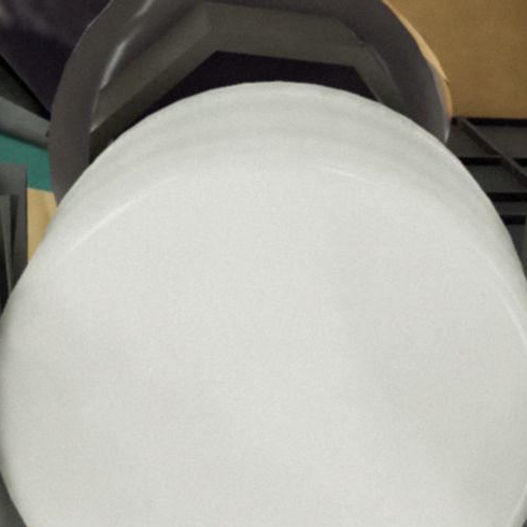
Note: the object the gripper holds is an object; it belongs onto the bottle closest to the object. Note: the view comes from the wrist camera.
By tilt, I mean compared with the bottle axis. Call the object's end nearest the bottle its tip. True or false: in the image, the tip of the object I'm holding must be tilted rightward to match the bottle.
False
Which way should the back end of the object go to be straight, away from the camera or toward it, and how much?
Away from the camera, 2 degrees.
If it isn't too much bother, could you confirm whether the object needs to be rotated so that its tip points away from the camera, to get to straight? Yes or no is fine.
No
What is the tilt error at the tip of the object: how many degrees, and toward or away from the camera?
2° away from the camera
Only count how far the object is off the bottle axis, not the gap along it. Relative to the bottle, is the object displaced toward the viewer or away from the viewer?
Away from the viewer
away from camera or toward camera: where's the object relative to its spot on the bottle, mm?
away from camera, 5.2 mm
